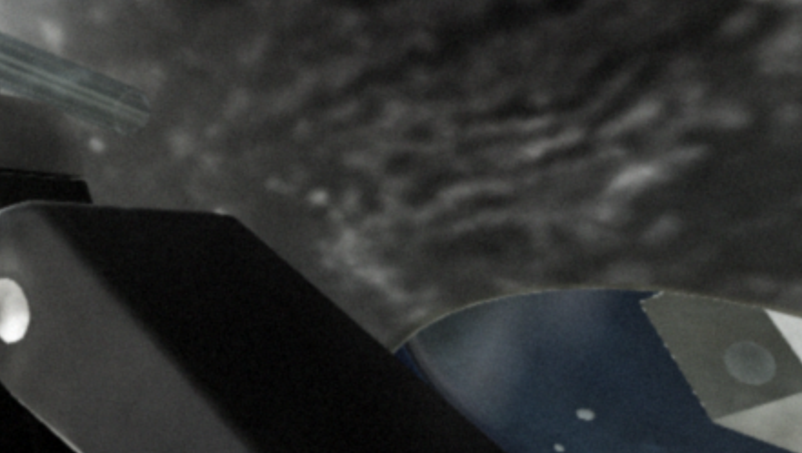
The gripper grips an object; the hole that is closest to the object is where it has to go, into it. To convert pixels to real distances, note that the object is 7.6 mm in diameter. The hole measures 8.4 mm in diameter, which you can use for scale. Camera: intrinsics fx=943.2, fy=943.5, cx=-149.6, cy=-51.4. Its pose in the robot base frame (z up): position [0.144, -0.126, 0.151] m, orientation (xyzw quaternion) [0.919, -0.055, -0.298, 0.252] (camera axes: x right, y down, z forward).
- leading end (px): (131, 113)
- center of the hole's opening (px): (749, 362)
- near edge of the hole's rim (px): (774, 373)
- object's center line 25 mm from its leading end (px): (7, 63)
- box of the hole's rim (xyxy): [724, 341, 775, 384]
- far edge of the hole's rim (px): (725, 352)
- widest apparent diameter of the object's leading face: 50 px
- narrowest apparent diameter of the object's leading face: 37 px
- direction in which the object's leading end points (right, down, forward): [0.82, 0.35, 0.44]
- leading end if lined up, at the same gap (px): (134, 108)
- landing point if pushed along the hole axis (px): (747, 366)
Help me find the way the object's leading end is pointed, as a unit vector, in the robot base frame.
[0.44, -0.70, -0.56]
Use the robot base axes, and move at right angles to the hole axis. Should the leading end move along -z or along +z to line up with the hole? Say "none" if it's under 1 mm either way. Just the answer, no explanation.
none
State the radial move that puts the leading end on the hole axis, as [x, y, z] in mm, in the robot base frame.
[0.3, 0.6, -0.4]
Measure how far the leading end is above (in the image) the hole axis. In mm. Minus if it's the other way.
-1
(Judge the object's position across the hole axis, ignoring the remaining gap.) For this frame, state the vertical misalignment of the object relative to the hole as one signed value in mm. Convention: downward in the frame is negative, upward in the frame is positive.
-1 mm
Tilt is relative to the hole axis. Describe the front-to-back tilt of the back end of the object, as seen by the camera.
Leaning toward the camera
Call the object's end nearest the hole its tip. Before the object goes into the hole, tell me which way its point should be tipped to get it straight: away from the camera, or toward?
Toward
